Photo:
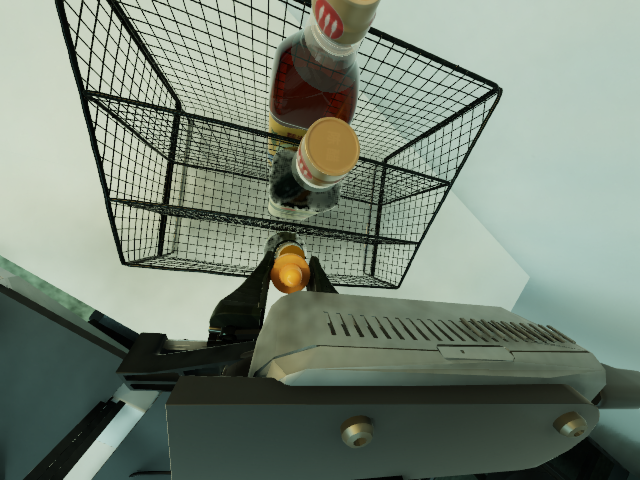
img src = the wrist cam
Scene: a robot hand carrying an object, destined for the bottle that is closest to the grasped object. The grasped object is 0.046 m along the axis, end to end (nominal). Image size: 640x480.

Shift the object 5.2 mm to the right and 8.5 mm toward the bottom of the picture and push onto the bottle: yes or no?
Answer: No. That move goes the wrong way. Tilt the object's tail end 3 degrees to the right and 4 degrees toward the bottom of the picture, pivoting on its leading end. Move the object 5.2 mm to the right and 8.5 mm toward the top of the picture. Then guide it straight on.
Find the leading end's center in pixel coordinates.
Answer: (289, 271)
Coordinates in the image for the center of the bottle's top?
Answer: (292, 258)
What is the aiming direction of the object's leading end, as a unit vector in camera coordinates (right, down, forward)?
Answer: [-0.20, 0.05, 0.98]
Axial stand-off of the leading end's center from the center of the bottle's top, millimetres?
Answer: Can't tell exactly from nearly end-on: probably 7 to 28 mm. A look from the side would settle it.
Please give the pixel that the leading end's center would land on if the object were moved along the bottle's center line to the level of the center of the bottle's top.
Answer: (286, 267)
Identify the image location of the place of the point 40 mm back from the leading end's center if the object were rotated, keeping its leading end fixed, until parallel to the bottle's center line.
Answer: (296, 282)
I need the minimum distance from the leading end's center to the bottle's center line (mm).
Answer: 10.0 mm
